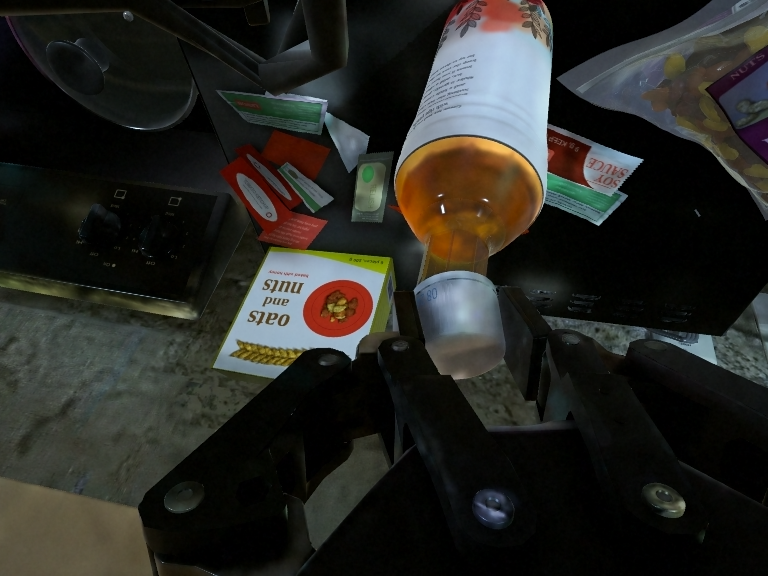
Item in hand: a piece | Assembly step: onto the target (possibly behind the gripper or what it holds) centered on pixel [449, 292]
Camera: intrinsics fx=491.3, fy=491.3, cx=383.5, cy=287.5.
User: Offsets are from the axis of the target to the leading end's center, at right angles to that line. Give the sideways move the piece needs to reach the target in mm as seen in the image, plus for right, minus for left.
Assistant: -1.7 mm
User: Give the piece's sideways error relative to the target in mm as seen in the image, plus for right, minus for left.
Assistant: +1.7 mm
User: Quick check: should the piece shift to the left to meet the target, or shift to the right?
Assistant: It should shift to the left.
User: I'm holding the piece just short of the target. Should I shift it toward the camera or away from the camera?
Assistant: I should shift it away from the camera.
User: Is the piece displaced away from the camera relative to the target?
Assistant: No
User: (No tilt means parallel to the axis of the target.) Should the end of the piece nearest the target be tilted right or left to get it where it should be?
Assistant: right
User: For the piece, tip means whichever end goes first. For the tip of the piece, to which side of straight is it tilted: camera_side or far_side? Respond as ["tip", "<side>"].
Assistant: ["tip", "far_side"]
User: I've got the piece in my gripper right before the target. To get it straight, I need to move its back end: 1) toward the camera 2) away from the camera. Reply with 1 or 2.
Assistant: 2
